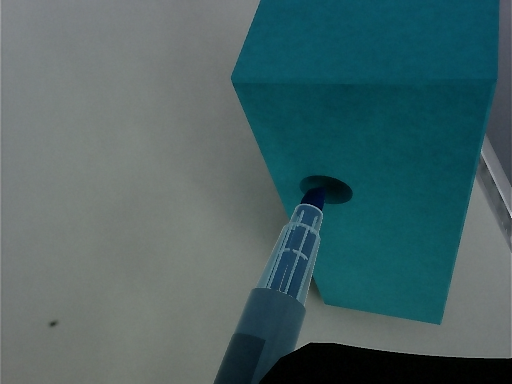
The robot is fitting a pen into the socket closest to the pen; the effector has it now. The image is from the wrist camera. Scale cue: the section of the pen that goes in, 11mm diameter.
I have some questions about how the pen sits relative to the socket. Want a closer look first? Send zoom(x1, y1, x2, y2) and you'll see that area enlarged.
zoom(160, 84, 460, 384)
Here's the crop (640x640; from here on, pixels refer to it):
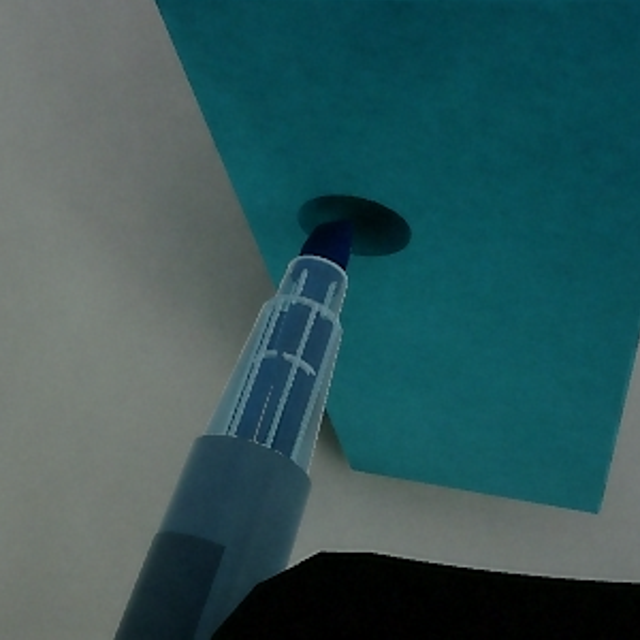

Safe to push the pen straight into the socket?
Not yet. Tilt the pen's tail end 5.0 deg right and 4.6 deg away from the camera, pivoting on its leading end. Move the pen 1.7 mm right and 0.8 mm away from the camera. Then guide it straight in.

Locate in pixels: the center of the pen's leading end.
(336, 222)

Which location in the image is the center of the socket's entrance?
(353, 227)

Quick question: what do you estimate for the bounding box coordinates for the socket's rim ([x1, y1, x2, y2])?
[297, 195, 411, 256]

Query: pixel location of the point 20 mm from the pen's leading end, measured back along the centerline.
(275, 395)

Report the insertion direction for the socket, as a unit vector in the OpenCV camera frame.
[0.26, -0.85, 0.46]

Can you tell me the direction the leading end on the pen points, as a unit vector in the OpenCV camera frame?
[0.34, -0.78, 0.52]

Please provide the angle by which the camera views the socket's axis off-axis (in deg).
60.1

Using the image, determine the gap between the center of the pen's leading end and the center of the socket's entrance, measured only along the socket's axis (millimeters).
0.4

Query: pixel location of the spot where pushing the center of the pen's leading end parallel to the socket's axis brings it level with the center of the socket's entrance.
(337, 219)
